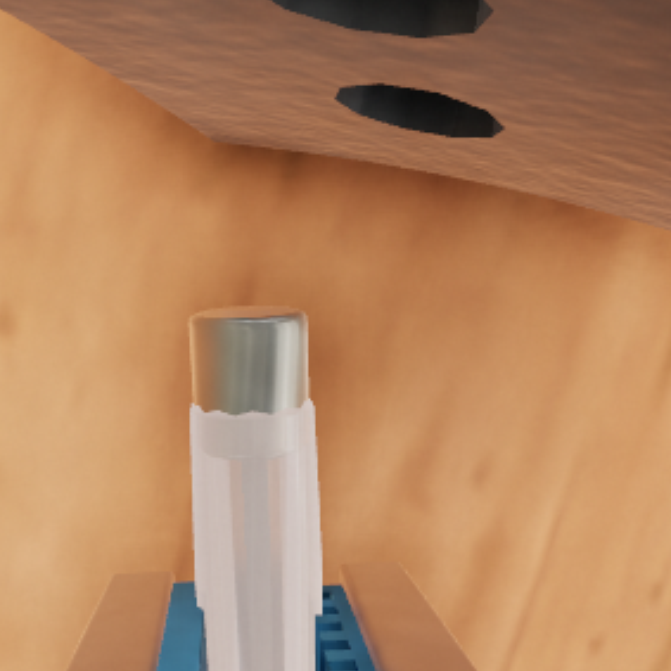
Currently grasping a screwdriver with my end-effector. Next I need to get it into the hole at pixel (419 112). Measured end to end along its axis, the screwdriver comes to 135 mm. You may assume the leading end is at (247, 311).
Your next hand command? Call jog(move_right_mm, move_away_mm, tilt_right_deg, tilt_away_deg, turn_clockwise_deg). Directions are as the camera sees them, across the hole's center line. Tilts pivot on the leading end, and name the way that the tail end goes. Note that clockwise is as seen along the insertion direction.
jog(9.9, 1.1, -12, -8, 0)
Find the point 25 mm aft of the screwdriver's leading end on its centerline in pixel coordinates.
(259, 606)
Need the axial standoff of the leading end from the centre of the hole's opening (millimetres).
18.5 mm
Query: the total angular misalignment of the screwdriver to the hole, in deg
15°
